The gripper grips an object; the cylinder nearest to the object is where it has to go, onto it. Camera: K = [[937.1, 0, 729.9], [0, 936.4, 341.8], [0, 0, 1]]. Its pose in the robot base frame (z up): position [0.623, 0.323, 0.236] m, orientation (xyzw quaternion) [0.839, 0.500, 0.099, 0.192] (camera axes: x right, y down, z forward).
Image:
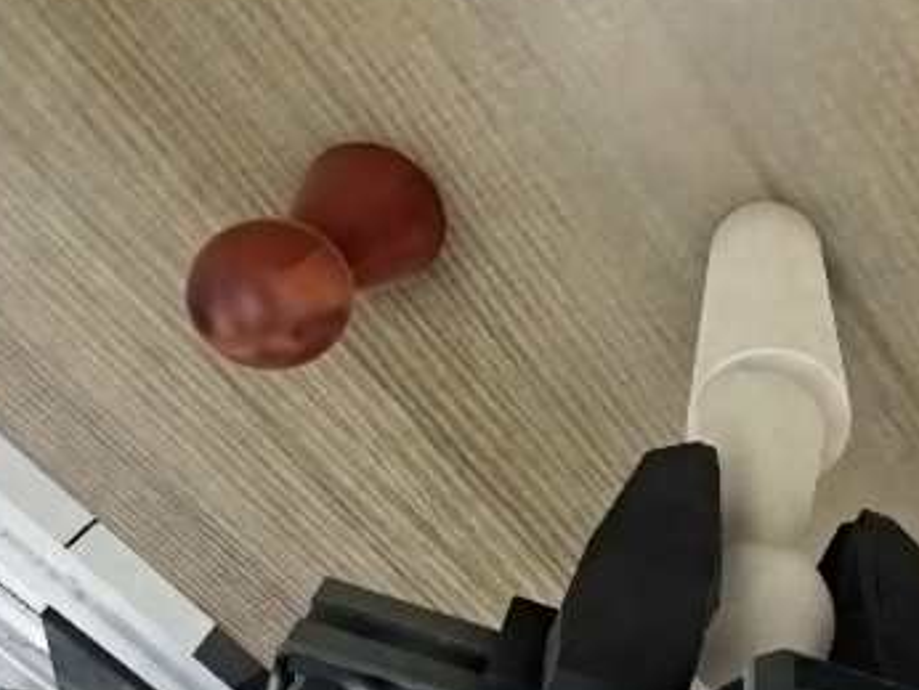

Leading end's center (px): (755,428)
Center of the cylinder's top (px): (769,425)
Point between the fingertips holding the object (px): (754,540)
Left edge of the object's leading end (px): (687,429)
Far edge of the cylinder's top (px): (769,494)
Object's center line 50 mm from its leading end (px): (754,626)
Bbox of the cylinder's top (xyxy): [687, 352, 850, 494]
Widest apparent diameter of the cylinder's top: 163 px
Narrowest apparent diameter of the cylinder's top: 141 px
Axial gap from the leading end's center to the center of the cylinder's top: 1.4 mm
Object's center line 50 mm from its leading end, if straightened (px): (754,624)
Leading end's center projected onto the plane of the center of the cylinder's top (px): (755,424)
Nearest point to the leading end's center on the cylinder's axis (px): (769,430)
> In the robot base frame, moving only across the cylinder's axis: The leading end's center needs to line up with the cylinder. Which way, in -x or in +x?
+x
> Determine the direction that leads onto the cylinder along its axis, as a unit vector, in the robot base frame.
[0.00, 0.00, -1.00]
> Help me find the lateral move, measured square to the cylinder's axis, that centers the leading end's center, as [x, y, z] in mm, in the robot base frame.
[1.4, 2.1, 0.0]
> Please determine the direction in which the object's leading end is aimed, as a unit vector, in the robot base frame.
[-0.01, 0.00, -1.00]
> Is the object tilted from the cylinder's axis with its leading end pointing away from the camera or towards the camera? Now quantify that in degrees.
Towards, 0.4°
